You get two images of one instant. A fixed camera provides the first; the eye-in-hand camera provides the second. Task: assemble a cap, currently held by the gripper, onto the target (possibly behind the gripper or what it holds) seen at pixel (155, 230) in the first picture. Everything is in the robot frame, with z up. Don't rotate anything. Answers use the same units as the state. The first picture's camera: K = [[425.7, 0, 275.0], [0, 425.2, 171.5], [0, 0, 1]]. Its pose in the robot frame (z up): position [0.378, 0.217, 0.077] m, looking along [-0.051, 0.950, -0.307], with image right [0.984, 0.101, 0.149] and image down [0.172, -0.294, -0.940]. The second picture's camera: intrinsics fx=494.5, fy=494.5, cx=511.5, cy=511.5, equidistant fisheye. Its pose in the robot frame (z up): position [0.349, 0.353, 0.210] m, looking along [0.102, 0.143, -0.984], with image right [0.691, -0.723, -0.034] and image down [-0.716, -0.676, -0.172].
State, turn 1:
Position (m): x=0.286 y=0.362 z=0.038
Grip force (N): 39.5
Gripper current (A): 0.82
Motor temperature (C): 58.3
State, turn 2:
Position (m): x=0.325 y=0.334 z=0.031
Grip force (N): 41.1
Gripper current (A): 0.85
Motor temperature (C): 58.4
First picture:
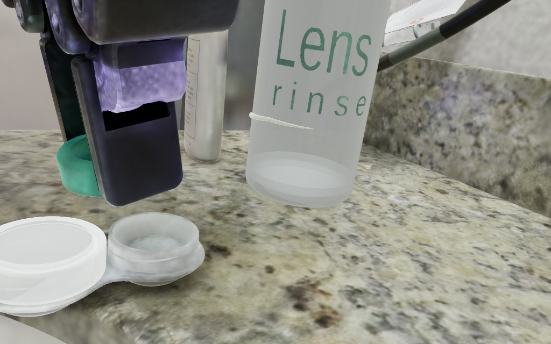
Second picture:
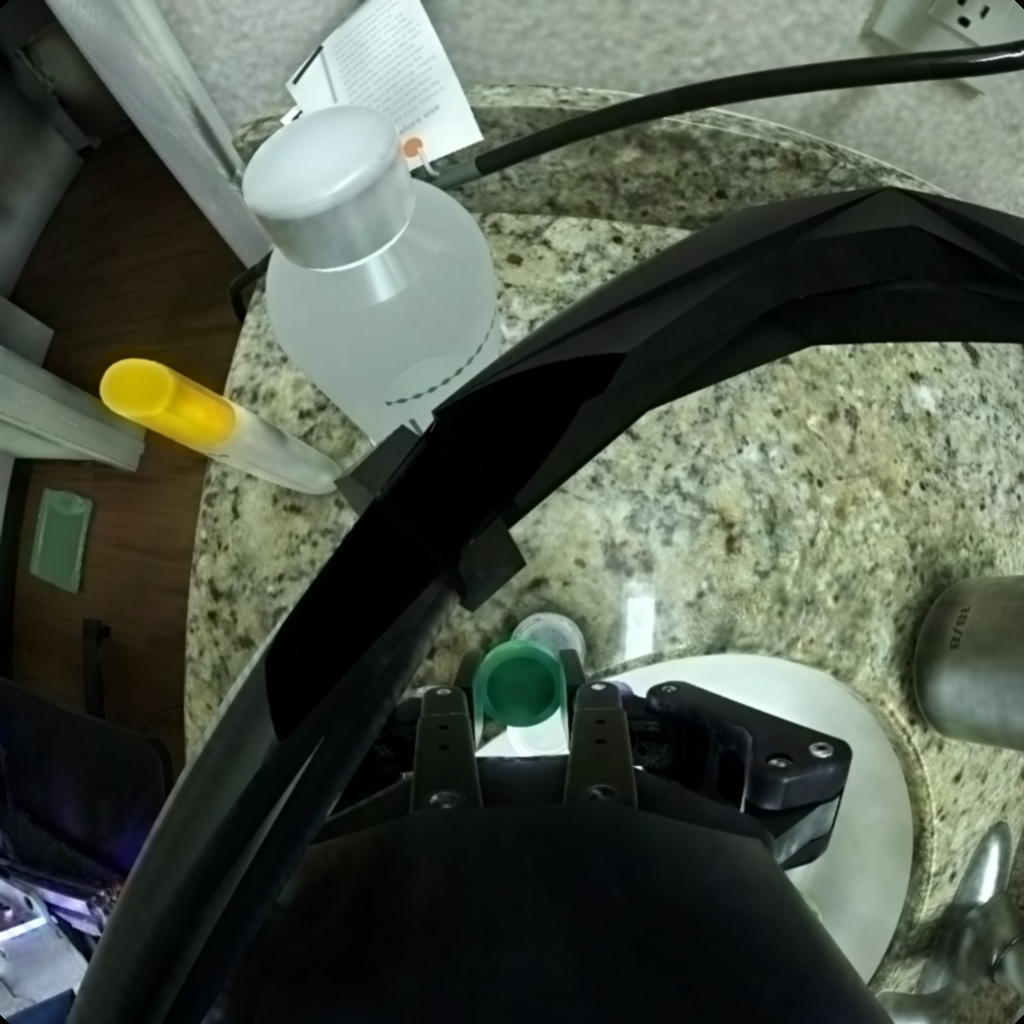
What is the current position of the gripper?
x=0.325 y=0.334 z=0.031
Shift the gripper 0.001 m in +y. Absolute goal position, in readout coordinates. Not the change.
x=0.325 y=0.335 z=0.031
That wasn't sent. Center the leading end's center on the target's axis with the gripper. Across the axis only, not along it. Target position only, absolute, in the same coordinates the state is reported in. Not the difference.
x=0.338 y=0.332 z=0.031
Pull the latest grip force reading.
41.1 N
